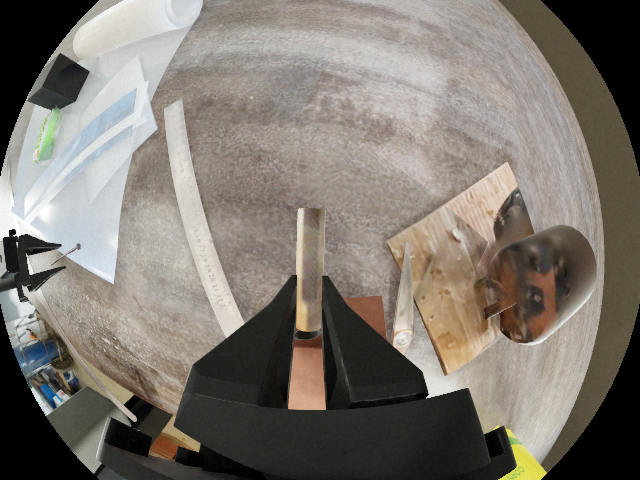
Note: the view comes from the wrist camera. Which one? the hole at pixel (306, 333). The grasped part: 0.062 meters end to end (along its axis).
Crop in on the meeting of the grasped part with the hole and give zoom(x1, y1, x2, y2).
zoom(230, 240, 400, 410)
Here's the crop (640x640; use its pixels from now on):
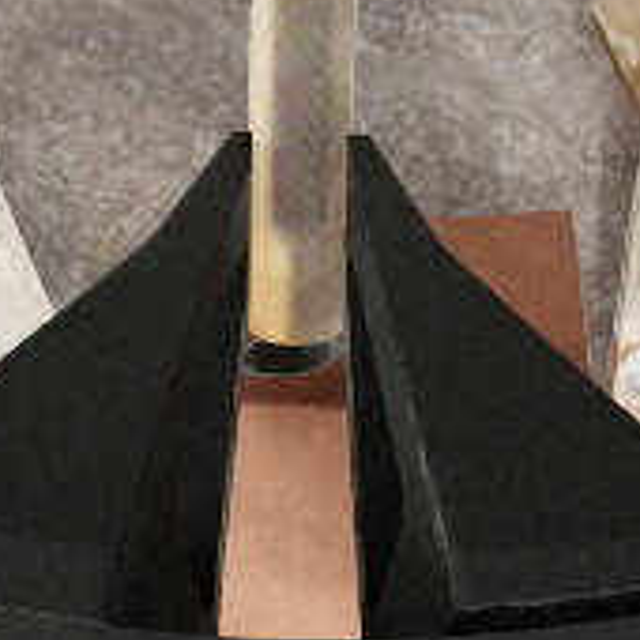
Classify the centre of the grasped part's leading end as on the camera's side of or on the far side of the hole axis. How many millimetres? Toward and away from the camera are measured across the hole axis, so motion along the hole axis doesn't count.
camera's side, 10.7 mm
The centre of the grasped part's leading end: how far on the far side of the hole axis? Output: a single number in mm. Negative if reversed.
-10.7
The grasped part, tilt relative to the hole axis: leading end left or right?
left
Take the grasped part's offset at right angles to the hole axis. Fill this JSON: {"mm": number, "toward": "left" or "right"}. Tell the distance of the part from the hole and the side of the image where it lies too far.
{"mm": 1.6, "toward": "right"}
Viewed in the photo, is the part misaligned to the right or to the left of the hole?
Right
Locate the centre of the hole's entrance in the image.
[289, 353]
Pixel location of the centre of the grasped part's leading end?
[295, 325]
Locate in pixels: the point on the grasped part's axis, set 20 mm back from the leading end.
[297, 193]
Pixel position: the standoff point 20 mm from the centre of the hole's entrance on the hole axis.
[271, 238]
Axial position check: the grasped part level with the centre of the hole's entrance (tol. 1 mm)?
no
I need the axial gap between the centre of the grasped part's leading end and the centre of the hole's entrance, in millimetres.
9.8 mm
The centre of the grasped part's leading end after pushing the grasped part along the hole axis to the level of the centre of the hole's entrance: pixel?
[304, 383]
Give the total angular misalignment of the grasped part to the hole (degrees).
8°
